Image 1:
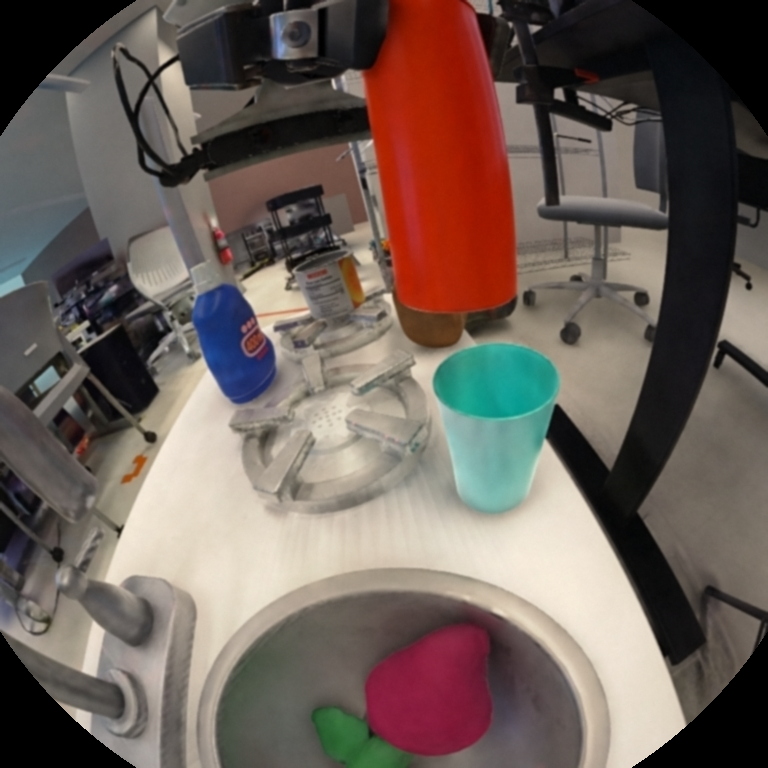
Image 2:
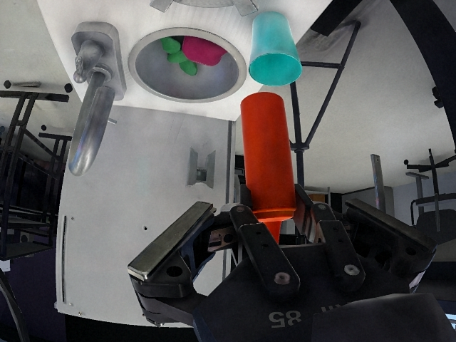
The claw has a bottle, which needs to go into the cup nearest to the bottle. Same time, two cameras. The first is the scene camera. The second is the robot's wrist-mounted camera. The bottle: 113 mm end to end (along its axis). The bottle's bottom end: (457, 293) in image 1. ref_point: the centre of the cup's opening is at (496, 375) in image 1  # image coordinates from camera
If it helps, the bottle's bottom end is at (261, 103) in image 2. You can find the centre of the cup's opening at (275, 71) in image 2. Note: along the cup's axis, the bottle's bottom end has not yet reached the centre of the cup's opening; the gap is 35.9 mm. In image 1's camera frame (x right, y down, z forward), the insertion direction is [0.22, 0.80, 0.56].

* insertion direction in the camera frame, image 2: [0.04, -0.97, 0.25]
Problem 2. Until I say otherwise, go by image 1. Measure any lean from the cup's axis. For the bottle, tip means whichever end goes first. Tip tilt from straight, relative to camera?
3° toward the camera.
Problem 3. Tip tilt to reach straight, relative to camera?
3° away from the camera.
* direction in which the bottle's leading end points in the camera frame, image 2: [-0.03, -0.96, 0.27]
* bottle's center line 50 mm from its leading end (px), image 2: (268, 161)
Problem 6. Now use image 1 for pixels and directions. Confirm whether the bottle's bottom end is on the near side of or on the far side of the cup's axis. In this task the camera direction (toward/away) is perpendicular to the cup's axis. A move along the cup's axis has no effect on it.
near side
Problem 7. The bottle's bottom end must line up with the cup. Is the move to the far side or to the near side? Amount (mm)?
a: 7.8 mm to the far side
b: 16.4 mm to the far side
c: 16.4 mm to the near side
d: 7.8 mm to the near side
a
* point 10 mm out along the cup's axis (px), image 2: (276, 79)
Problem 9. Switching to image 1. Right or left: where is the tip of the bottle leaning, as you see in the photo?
left
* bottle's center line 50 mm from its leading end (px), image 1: (436, 123)
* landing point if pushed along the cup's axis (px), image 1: (467, 389)
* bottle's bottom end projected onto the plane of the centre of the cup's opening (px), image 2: (260, 69)
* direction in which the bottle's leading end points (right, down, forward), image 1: [0.16, 0.83, 0.53]
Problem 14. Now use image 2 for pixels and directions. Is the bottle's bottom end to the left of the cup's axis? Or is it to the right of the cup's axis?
left
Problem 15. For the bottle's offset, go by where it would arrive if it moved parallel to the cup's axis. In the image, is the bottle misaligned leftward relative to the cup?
Yes
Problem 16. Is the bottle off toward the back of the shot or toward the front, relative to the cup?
Toward the front
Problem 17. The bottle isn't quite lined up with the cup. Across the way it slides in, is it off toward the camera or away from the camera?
toward
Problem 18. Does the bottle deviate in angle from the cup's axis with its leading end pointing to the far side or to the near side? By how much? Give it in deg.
0 deg
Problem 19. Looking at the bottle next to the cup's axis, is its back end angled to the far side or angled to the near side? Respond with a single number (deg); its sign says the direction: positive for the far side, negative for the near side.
0
